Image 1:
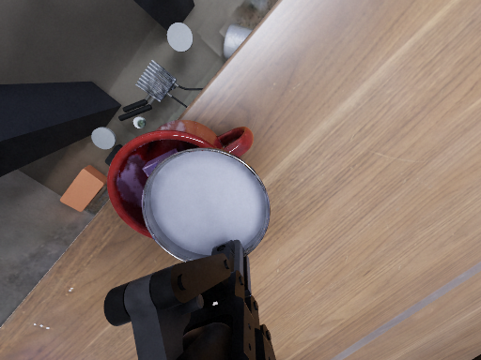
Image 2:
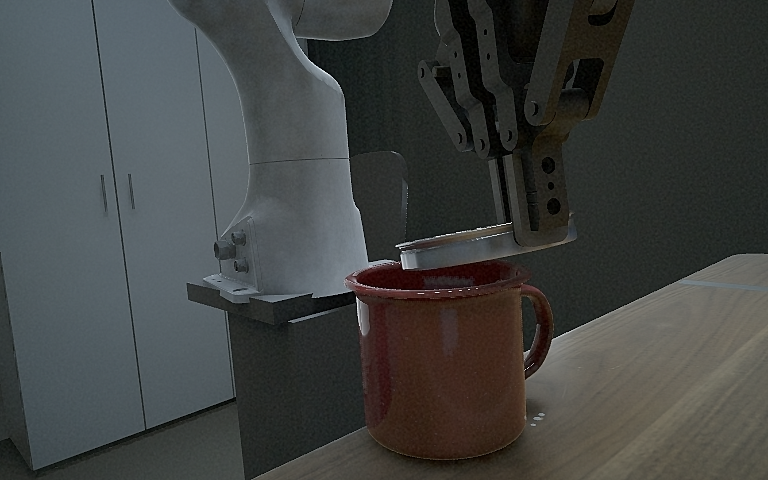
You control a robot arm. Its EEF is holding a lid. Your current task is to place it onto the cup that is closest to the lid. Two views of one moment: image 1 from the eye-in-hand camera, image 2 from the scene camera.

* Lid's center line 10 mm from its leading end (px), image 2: [483, 234]
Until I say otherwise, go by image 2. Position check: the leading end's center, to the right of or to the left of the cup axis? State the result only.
Right
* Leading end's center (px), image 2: [487, 254]
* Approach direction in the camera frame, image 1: [-0.09, -0.40, 0.91]
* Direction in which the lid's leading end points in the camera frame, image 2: [0.19, 0.98, -0.01]
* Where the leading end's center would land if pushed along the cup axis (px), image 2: [488, 270]
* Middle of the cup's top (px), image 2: [435, 271]
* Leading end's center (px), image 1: [208, 204]
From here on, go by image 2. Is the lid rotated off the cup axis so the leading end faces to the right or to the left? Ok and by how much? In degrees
8° right
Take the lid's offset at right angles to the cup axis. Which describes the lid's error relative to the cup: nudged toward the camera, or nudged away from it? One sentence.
It's nudged toward the camera.
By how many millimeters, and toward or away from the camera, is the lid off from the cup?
4.8 mm toward the camera.
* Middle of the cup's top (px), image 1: [173, 193]
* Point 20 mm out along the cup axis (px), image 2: [433, 232]
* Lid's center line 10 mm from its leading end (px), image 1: [206, 210]
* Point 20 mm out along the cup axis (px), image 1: [168, 207]
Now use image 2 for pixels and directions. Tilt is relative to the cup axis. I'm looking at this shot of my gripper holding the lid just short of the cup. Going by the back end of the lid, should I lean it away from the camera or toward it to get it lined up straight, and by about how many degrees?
Toward the camera, 6°
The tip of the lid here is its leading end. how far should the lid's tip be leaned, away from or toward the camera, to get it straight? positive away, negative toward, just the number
+6°
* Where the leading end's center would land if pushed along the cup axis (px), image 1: [209, 199]
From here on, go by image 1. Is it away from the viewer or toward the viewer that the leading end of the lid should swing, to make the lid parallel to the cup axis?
Toward
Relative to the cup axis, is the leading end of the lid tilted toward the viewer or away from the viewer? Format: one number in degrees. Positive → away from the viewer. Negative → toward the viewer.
4
